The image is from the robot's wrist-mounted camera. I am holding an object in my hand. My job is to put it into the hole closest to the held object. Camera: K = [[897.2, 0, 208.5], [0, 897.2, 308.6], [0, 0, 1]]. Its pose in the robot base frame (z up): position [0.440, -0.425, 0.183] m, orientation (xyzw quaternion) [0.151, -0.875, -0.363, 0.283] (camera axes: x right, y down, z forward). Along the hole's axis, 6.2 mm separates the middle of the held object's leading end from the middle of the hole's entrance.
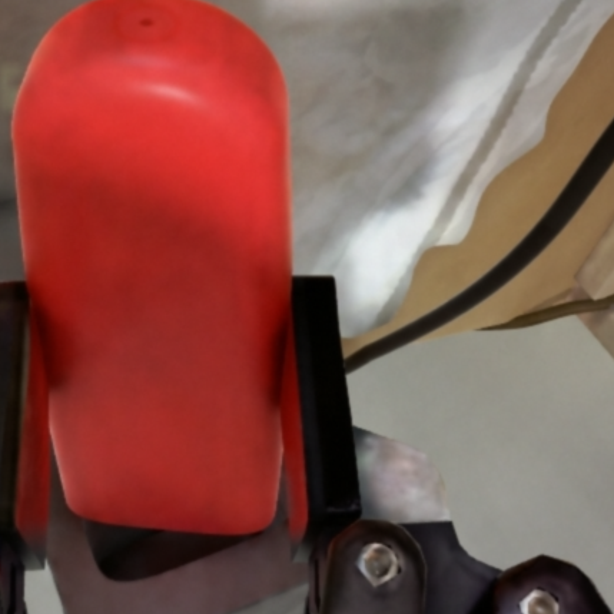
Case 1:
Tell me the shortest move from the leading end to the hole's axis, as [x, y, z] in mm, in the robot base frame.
[-1.9, -1.1, 3.7]
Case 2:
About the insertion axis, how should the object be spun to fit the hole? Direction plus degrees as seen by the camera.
CCW 28°
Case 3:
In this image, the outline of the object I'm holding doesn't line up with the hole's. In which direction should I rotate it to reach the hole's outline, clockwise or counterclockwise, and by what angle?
Counterclockwise, 28°.
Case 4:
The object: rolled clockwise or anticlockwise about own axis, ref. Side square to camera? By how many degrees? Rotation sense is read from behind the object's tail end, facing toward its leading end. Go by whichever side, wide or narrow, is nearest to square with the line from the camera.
10° clockwise
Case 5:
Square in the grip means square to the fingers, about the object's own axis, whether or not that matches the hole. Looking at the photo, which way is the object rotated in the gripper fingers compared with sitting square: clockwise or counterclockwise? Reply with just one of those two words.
clockwise
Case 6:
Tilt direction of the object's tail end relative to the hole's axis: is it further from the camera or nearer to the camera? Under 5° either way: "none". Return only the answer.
none
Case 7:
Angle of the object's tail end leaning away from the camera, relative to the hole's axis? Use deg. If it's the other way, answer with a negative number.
1
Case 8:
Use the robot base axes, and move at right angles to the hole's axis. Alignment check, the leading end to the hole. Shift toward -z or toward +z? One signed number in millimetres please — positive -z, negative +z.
-3.7
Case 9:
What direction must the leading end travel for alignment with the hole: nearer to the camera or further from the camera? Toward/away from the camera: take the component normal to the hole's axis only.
nearer
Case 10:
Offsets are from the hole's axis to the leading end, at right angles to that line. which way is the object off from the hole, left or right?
left
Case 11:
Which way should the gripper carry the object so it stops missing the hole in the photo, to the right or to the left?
It should carry it to the right.
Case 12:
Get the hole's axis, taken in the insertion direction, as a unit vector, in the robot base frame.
[-0.49, 0.87, 0.00]
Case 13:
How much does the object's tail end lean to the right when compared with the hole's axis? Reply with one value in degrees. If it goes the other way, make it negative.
-1
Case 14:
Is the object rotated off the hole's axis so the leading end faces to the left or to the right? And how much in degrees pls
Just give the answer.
1° right
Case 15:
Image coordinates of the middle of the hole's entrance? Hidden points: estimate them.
(189, 509)
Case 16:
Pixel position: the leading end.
(172, 483)
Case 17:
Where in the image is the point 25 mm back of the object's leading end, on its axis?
(168, 415)
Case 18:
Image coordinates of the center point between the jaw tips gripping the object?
(160, 304)
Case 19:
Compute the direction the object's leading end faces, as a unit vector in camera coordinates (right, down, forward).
[0.00, 0.64, 0.77]
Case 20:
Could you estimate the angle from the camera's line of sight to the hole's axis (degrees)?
26
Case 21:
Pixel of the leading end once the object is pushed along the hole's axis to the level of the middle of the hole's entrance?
(173, 497)
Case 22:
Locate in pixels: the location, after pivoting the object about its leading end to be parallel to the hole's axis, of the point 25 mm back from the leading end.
(170, 417)
